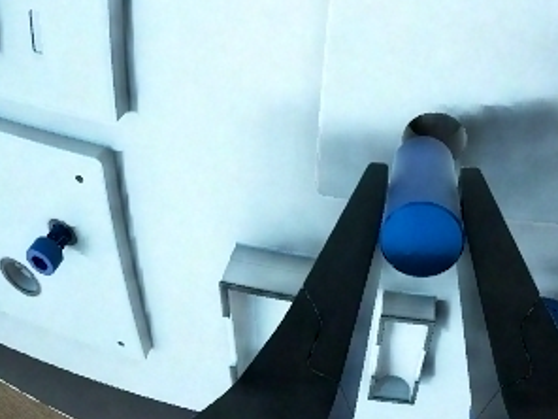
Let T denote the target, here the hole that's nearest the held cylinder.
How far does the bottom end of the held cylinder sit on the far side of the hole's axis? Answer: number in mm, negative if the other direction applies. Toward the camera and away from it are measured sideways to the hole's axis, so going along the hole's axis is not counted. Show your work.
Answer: Leading end at [423, 164], hole at [434, 140]
Gap along the axis ≈ 4.1 mm
Pushed straight in, it lands at [423, 155]
Its miss has a component of 15.6 px further from the camera
Scale that way ≈ 3.14 px/mm
Offset = 15.6 / 3.14 = 5.0 mm
So: +5.0
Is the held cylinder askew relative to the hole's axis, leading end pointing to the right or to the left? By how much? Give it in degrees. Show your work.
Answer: Leading end at [423, 164]
30 mm back along its center line: [422, 205]
If it were straight, that would be at [420, 240]
The difference has a component of 1.6 px to the right
At about 4.63 px/mm, that's 1.6 / 4.63 = 0.3 mm
Its tail end leans asin(0.3 / 30) = 1° that way, so its leading end points to the left
So: 1° left
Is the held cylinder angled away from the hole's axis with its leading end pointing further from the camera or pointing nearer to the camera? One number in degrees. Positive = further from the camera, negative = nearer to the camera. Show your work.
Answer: If it were straight, the held cylinder would be seen about 34° from end-on
It's seen about 17° from end-on
Its tail end leans 34 - 17 = 17° nearer to the camera, so its leading end points further from the camera
So: +17
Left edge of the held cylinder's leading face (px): [393, 163]
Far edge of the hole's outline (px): [433, 166]
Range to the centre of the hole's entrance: 15.7 cm
